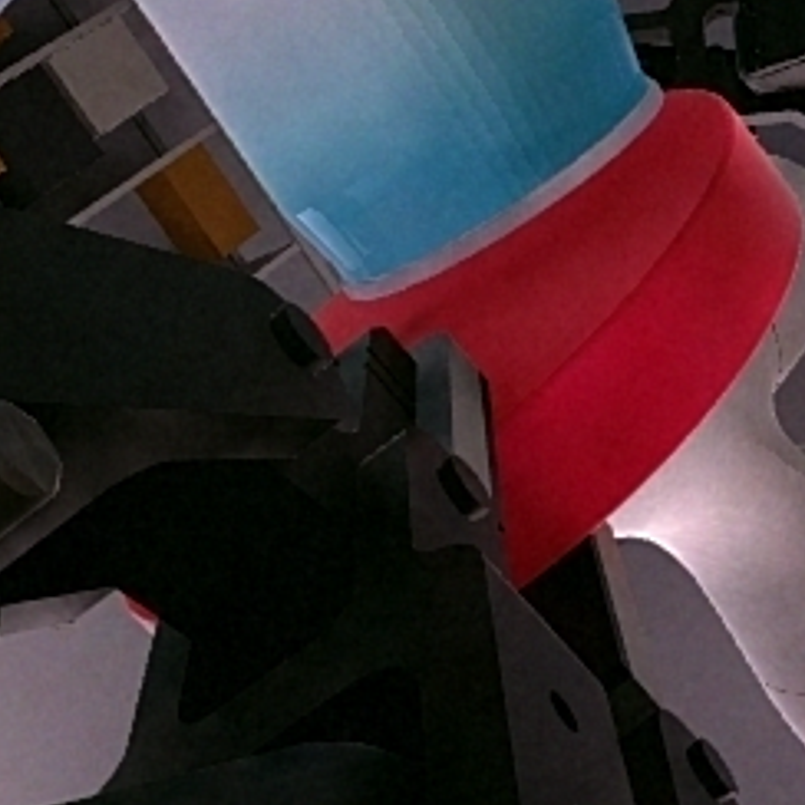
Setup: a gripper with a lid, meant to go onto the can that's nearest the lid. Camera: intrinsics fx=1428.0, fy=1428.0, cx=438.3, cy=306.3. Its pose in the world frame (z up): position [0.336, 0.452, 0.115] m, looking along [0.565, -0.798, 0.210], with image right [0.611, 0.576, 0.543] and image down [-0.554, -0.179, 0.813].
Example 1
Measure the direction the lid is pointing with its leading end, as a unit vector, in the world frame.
[-0.11, -0.02, -0.99]
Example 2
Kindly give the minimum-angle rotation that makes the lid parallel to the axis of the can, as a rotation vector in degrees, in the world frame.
[1, -6, 0]
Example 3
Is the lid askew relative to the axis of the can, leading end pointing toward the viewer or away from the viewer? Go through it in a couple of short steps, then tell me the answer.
Leading end at (410, 330)
10 mm back along its center line: (458, 387)
If it were straight, that would be at (452, 393)
The difference has a component of 1.0 px away from the viewer
At about 2.09 px/mm, that's 1.0 / 2.09 = 0.5 mm
Its tail end leans asin(0.5 / 10) = 3° that way, so its leading end points toward the viewer
=> Toward
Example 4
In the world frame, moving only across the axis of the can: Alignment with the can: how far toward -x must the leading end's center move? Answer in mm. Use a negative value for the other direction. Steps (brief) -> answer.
Move to the right ≈ 19.8 mm, along [0.80, 0.60, 0.00]
Move away from the viewer ≈ 10.6 mm, along [0.60, -0.80, 0.00]
x: 19.8 × 0.8 + 10.6 × 0.6 = 22.2 mm
=> -22.2
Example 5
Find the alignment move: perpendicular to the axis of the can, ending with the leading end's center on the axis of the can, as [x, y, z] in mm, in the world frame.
[22.2, 3.4, 0.0]
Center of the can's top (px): (502, 194)
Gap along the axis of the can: 6.2 mm
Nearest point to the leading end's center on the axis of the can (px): (527, 232)
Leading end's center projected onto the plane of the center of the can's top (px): (383, 290)
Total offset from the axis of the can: 22.5 mm
